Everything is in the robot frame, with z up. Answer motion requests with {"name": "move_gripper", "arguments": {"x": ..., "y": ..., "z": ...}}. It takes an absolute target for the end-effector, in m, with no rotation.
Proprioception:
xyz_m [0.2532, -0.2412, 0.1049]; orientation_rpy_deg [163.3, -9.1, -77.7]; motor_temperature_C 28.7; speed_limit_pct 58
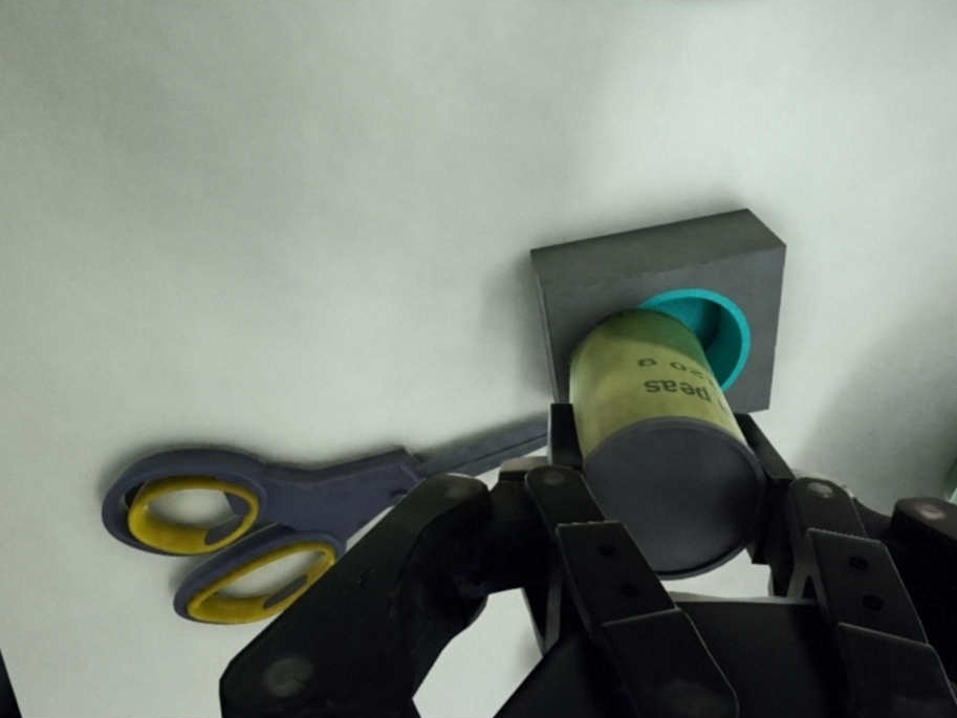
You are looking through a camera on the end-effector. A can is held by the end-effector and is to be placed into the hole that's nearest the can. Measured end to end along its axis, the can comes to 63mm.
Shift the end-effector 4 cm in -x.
{"name": "move_gripper", "arguments": {"x": 0.2132, "y": -0.2412, "z": 0.1049}}
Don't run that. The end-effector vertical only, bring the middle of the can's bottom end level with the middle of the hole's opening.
{"name": "move_gripper", "arguments": {"x": 0.2532, "y": -0.2412, "z": 0.0995}}
